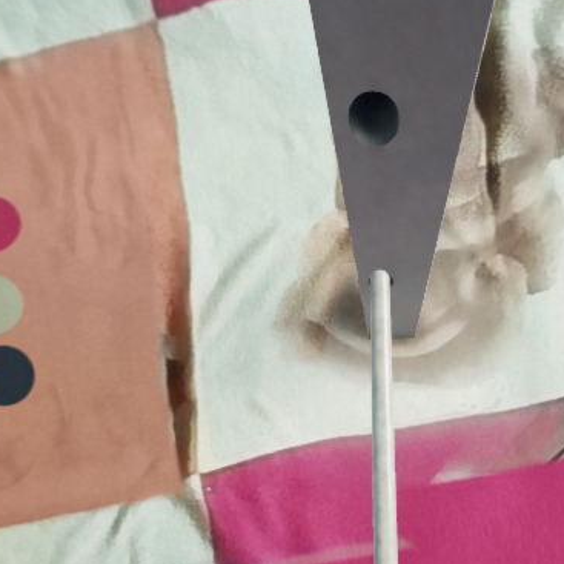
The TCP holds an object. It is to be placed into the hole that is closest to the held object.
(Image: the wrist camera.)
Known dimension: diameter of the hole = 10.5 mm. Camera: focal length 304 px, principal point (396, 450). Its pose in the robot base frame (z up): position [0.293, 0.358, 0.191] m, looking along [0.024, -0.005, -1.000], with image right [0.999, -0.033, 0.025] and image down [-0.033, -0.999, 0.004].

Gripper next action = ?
Tilt the object's back end 5° toward the viewer, pivoting on its leading end. Move the object 9.2 mm toward the viewer. Then guide it straight in.
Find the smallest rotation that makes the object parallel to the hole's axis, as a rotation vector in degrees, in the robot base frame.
[-5, 0, 1]
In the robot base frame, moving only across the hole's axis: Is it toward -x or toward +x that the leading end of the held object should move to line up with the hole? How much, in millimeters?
0.0 mm
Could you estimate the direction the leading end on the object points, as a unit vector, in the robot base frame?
[0.01, 1.00, 0.08]
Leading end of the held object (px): (379, 273)
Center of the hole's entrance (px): (374, 121)
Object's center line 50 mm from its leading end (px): (384, 481)
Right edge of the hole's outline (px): (399, 121)
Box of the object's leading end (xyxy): [369, 268, 389, 278]
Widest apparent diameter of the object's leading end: 19 px
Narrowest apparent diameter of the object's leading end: 10 px
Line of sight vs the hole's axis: 43°
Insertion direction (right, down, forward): [-0.03, -1.00, 0.00]
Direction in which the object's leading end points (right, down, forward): [-0.02, -1.00, -0.08]
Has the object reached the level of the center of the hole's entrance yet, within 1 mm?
No
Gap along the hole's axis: 26.2 mm
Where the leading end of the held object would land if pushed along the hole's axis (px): (375, 162)
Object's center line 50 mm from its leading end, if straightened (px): (386, 483)
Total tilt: 5°
